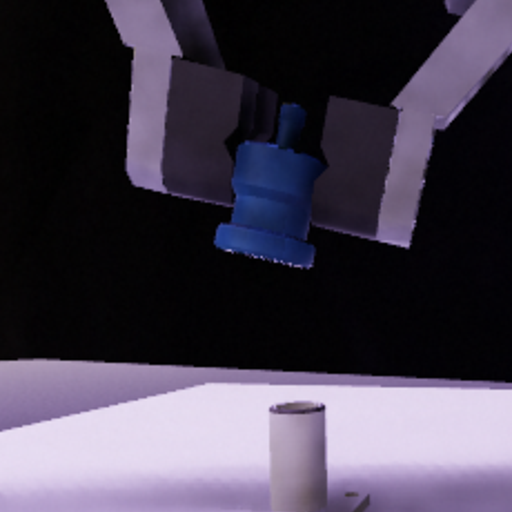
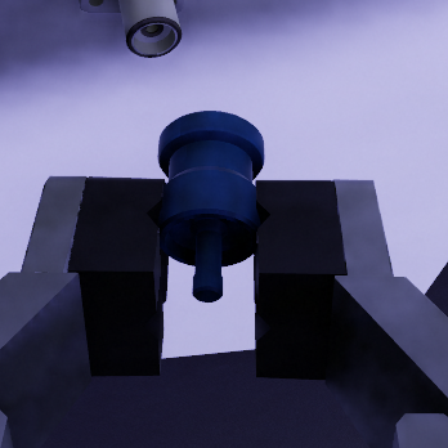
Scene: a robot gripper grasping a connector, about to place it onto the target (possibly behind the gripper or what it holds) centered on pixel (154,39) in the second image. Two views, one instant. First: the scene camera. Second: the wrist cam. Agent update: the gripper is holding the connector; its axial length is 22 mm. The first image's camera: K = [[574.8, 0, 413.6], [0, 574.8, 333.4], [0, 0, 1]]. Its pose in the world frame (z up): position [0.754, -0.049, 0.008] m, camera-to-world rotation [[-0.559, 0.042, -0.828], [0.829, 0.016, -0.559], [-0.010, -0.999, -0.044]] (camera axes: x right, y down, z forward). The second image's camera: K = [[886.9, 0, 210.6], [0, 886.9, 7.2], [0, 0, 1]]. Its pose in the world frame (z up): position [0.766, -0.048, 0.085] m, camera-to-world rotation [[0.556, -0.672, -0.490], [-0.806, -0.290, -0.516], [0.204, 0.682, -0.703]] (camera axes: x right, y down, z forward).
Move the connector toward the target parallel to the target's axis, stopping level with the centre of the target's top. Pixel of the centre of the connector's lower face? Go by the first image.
(266, 407)

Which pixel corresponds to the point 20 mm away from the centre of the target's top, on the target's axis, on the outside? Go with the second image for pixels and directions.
(178, 146)

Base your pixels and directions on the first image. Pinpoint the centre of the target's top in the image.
(297, 405)

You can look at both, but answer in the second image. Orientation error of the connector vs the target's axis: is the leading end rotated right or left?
right

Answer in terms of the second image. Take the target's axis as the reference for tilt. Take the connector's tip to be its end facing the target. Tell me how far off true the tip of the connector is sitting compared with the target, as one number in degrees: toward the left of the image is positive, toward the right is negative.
-13°

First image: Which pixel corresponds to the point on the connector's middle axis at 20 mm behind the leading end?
(292, 119)

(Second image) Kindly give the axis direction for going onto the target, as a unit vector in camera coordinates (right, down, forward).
[-0.20, -0.68, 0.70]

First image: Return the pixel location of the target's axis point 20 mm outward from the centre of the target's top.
(294, 269)

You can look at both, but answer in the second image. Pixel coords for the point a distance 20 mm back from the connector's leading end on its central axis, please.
(207, 281)

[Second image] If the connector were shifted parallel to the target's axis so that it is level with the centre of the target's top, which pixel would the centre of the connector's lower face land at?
(181, 27)

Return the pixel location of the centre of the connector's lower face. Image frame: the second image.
(211, 142)

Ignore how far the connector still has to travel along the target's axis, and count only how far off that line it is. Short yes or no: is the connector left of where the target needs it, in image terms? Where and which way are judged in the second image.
No

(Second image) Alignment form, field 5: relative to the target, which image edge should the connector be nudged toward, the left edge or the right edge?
Left edge

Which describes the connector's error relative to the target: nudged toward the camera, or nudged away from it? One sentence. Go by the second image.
It's nudged toward the camera.

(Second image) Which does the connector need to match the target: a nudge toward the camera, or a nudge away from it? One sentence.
It needs a nudge away from the camera.

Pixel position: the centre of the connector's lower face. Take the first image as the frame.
(263, 258)

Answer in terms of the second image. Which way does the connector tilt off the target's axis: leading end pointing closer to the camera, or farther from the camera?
farther

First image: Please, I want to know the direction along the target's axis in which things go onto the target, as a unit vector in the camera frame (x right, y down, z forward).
[0.01, 1.00, 0.04]
